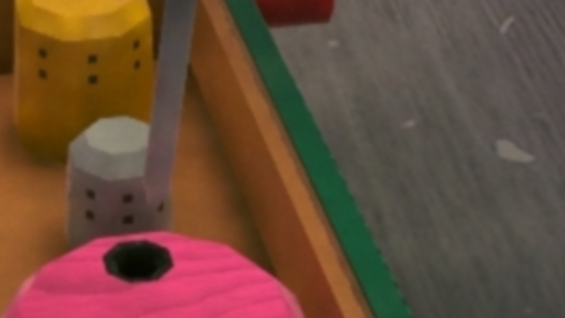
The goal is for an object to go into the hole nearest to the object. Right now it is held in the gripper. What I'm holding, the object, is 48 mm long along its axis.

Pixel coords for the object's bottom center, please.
(153, 205)
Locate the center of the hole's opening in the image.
(137, 261)
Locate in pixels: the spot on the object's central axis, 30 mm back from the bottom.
(177, 25)
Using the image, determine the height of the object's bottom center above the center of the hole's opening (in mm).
9.5 mm
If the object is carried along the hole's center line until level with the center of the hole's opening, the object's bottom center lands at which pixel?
(153, 257)
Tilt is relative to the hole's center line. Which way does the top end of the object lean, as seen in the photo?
Right
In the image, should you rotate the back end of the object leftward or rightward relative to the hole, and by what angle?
Leftward, 5.1°
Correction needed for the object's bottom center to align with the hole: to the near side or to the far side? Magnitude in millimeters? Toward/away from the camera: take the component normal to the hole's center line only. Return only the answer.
near side, 0.8 mm
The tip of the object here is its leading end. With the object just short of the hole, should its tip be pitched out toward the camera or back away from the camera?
Out toward the camera
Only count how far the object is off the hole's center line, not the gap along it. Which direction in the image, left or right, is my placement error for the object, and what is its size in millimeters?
Right, 2.2 mm
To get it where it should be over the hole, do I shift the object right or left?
left
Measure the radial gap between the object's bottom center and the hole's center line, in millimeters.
2.4 mm
